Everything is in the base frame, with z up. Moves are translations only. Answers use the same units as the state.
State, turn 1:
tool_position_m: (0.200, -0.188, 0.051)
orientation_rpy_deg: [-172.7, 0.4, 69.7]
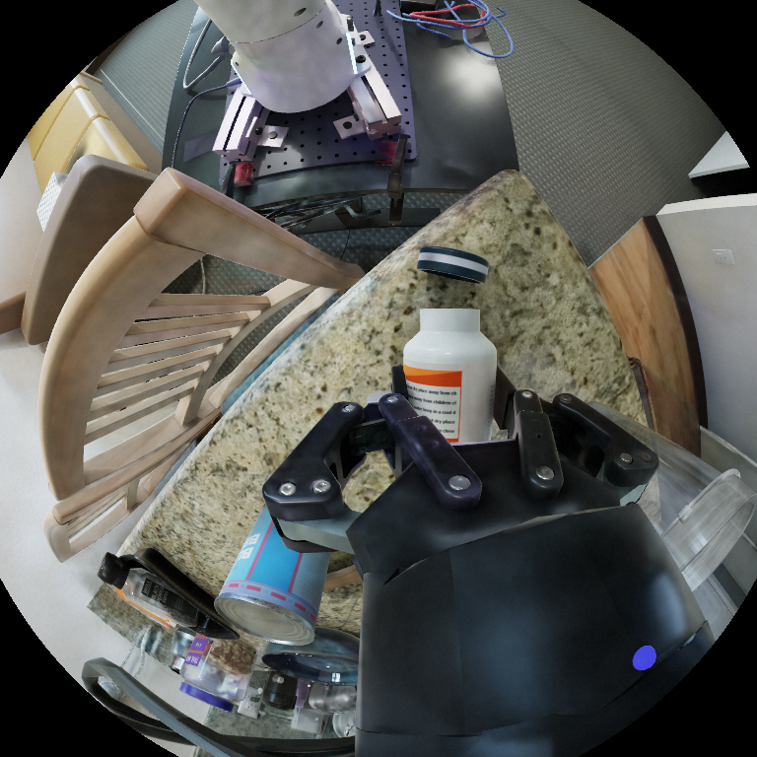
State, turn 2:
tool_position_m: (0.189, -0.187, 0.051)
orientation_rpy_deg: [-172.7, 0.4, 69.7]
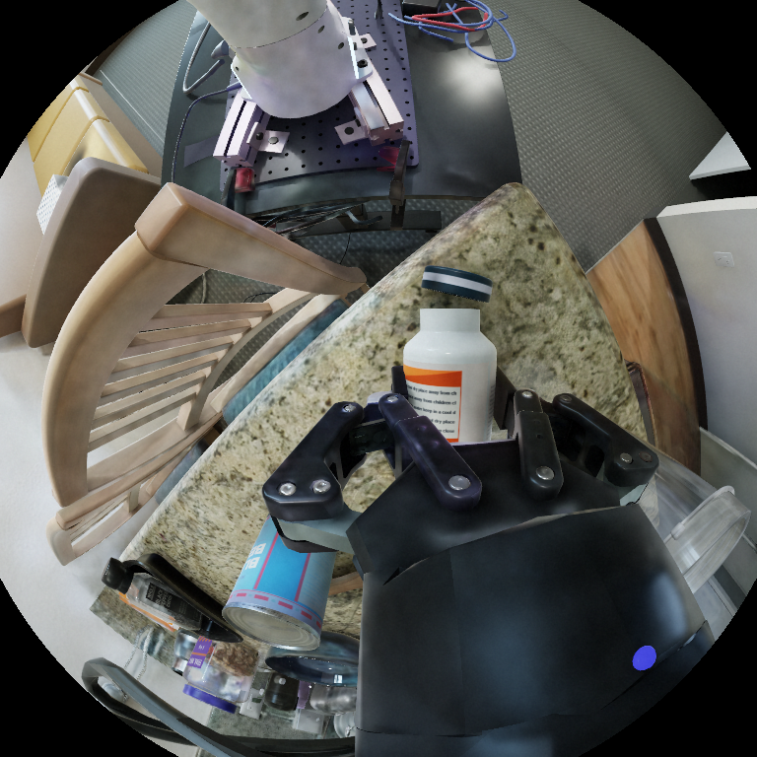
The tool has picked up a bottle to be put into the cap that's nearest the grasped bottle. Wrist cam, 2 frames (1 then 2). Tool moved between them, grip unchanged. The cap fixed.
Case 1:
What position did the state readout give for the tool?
(0.189, -0.187, 0.051)
